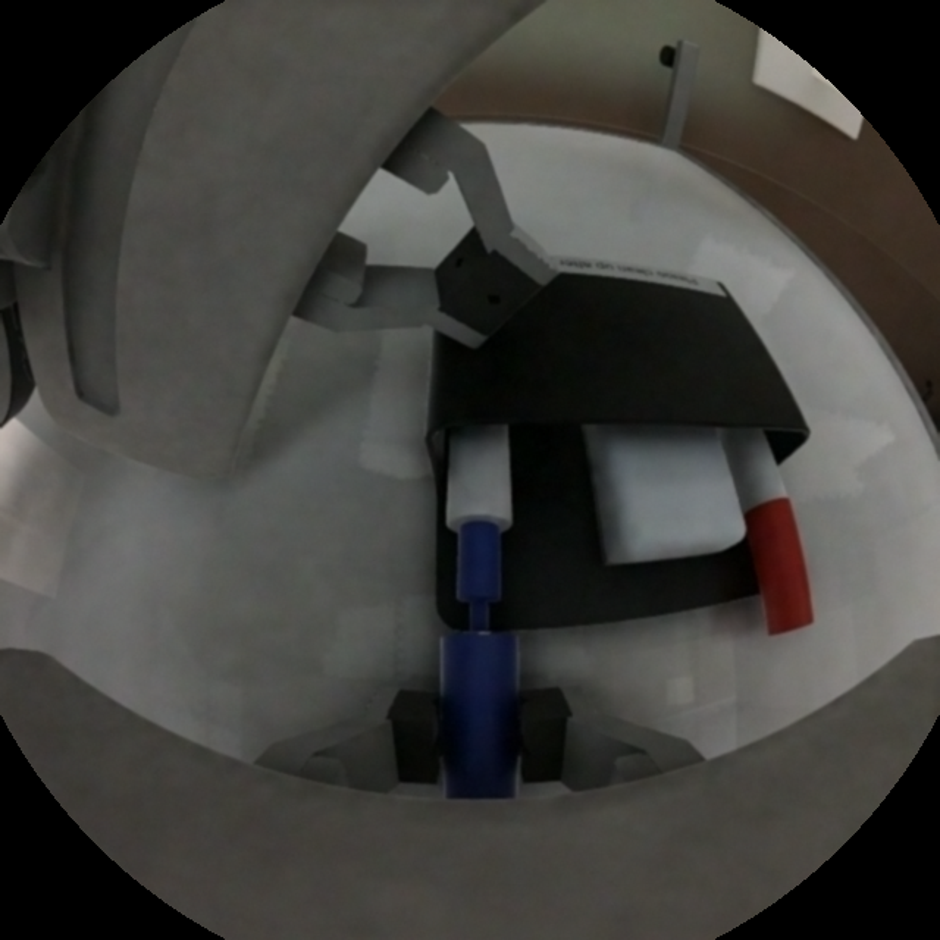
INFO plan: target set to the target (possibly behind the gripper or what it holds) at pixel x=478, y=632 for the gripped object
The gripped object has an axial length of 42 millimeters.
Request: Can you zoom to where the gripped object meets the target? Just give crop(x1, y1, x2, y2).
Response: crop(430, 590, 580, 740)
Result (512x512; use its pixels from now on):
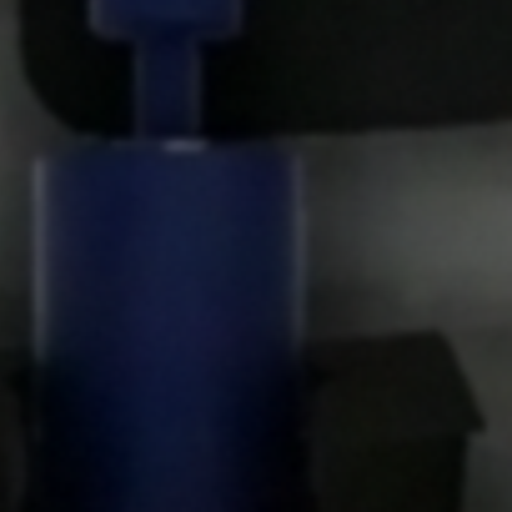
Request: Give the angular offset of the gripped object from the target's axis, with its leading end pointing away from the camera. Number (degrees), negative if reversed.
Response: 5
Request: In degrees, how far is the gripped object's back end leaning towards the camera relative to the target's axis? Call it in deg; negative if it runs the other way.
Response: 5
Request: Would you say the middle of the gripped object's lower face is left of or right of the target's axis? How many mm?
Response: right, 0.2 mm
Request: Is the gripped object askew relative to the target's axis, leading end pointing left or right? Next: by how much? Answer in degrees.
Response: 0°
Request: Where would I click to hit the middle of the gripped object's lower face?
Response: (168,163)
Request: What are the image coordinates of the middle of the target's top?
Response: (165,142)
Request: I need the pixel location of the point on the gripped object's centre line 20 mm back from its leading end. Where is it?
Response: (170,434)
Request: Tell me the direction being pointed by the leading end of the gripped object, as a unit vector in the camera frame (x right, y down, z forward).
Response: [0.00, -0.84, 0.54]
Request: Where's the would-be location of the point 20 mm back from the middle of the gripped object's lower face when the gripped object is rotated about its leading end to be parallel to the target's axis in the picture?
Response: (170,430)
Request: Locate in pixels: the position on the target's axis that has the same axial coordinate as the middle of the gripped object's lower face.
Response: (166,163)
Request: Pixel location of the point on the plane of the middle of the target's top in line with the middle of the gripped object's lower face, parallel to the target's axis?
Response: (168,142)
